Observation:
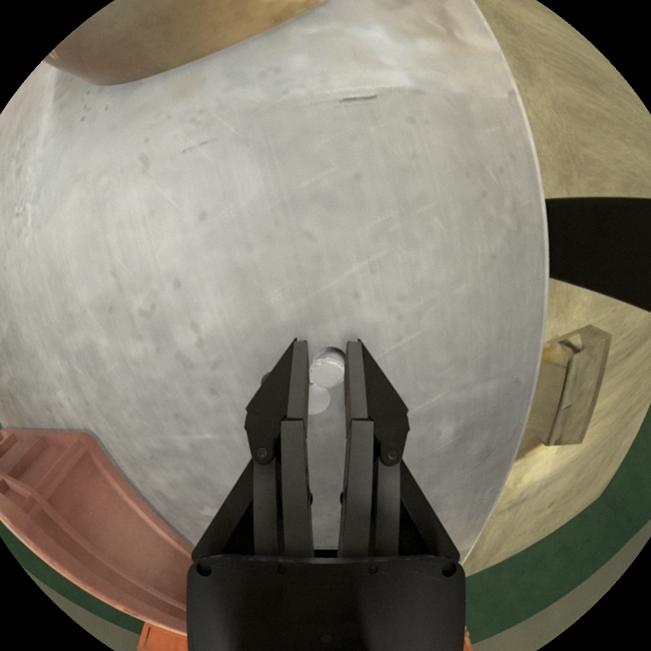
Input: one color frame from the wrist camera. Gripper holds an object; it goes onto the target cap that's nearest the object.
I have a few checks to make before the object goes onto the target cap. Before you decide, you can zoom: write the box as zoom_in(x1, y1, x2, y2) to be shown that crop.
zoom_in(280, 320, 380, 420)
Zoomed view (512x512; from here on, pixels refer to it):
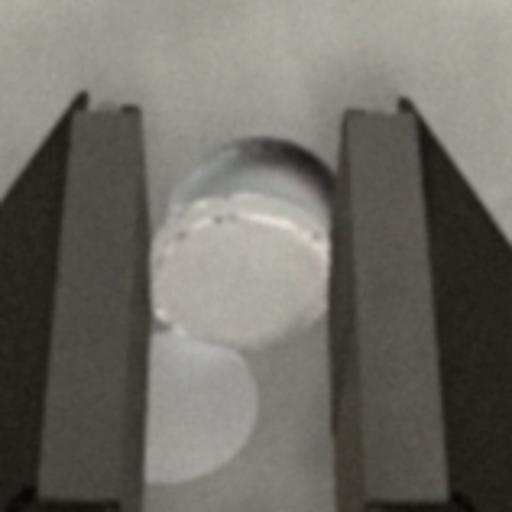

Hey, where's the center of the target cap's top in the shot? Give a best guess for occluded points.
(259, 231)

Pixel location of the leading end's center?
(240, 268)

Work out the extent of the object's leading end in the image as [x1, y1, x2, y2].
[144, 193, 335, 336]

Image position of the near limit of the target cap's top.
(250, 146)

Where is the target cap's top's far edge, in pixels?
(267, 311)

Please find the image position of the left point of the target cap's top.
(166, 241)

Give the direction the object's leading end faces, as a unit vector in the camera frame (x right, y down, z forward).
[-0.04, -0.51, 0.86]

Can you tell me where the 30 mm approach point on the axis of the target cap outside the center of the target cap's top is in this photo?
(279, 394)

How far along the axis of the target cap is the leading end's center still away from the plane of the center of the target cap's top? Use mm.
4.2 mm

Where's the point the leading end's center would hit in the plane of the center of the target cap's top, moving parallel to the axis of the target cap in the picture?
(238, 248)

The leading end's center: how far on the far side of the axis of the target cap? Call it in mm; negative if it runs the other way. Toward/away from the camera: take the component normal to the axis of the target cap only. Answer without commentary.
+1.7

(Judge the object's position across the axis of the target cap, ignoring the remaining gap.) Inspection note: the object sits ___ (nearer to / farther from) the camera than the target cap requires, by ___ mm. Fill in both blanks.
Farther from, 1.7 mm

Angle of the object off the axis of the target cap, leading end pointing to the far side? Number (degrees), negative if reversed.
-12

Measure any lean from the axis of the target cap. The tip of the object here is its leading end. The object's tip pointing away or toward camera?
toward

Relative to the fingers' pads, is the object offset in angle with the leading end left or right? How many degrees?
Can't tell exactly from this view: probably between 11° left and 17° right. A closer look or another angle would help.
